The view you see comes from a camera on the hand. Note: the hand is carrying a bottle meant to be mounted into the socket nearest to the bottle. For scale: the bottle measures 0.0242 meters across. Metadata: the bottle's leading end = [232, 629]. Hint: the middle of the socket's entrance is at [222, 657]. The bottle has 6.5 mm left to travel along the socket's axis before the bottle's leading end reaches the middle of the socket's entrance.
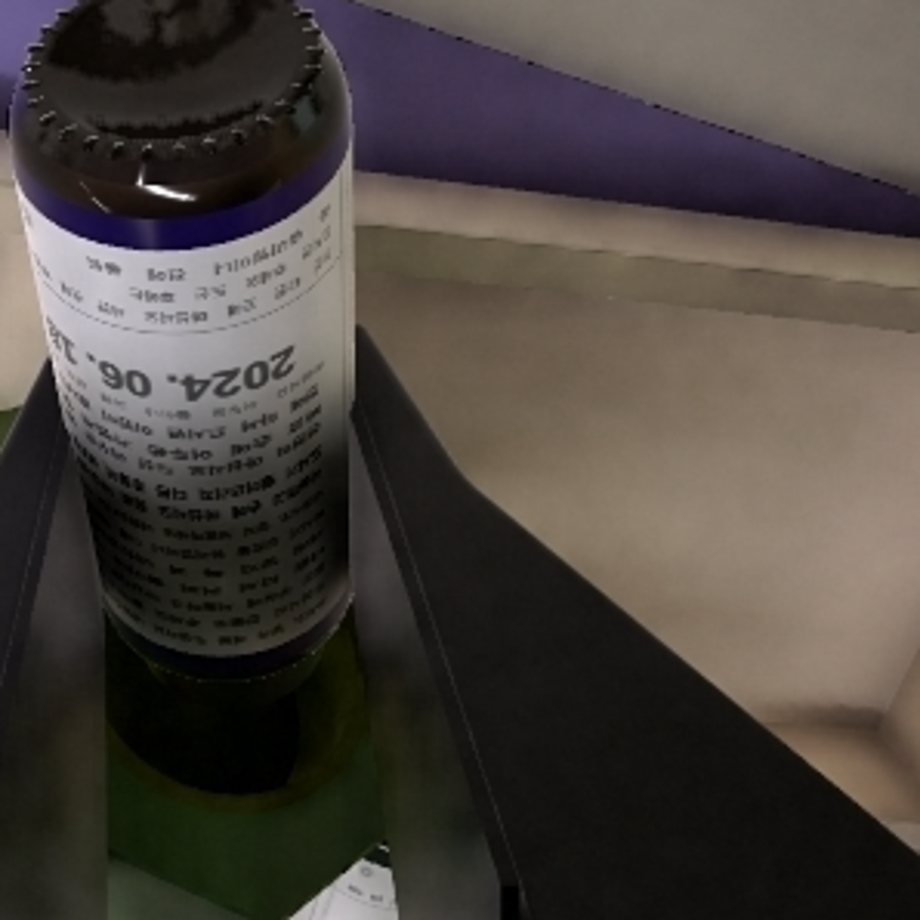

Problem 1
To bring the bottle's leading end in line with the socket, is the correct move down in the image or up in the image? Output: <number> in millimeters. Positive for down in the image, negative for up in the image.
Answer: 0.4
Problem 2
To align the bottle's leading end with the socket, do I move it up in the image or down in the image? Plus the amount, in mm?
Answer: Down, 0.4 mm
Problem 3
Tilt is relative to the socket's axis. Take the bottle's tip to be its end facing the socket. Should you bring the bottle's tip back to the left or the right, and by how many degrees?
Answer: The left, 18.9°
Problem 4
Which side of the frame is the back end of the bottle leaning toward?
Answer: Left
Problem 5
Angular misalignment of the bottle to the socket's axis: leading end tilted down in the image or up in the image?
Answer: Down
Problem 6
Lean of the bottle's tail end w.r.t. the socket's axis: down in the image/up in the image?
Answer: Up
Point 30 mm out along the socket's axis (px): [321, 539]
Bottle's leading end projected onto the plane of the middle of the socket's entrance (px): [213, 652]
